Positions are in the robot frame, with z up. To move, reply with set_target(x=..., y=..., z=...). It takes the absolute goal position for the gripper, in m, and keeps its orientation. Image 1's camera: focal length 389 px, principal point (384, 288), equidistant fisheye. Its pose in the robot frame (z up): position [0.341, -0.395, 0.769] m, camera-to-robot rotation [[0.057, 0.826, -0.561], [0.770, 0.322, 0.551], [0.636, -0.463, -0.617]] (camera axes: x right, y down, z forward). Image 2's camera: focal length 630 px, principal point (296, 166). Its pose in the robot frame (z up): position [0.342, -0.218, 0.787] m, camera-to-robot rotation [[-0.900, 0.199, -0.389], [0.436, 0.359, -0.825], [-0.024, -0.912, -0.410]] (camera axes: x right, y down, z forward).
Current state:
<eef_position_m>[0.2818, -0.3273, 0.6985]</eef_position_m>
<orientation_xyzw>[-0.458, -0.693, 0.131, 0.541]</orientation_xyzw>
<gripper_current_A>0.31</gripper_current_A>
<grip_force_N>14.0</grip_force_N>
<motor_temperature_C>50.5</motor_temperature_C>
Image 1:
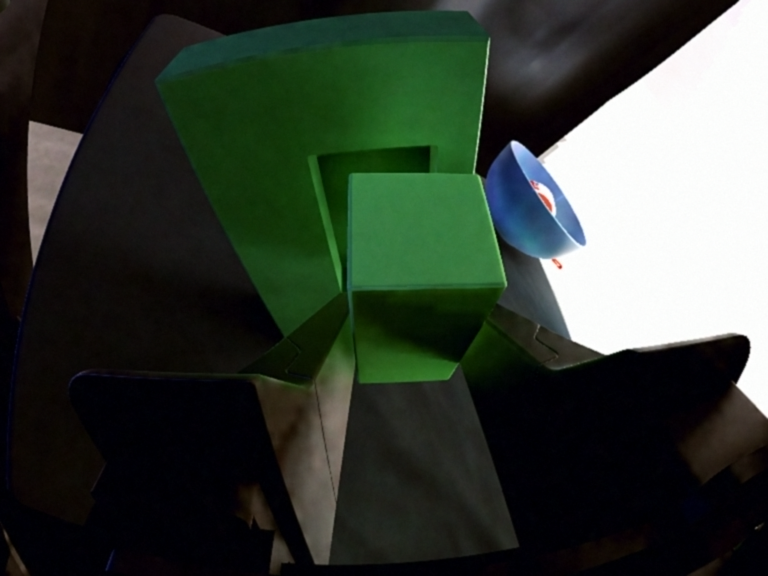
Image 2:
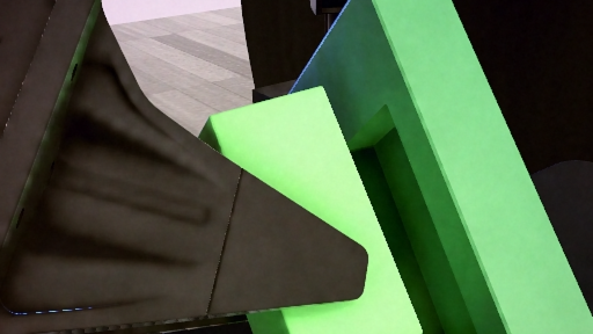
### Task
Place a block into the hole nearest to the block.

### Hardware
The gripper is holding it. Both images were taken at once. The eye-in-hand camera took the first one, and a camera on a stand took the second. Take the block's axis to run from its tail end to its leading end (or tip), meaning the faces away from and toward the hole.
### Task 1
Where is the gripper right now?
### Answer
[0.2818, -0.3273, 0.6985]
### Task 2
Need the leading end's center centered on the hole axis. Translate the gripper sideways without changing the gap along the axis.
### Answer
set_target(x=0.2818, y=-0.3260, z=0.6872)
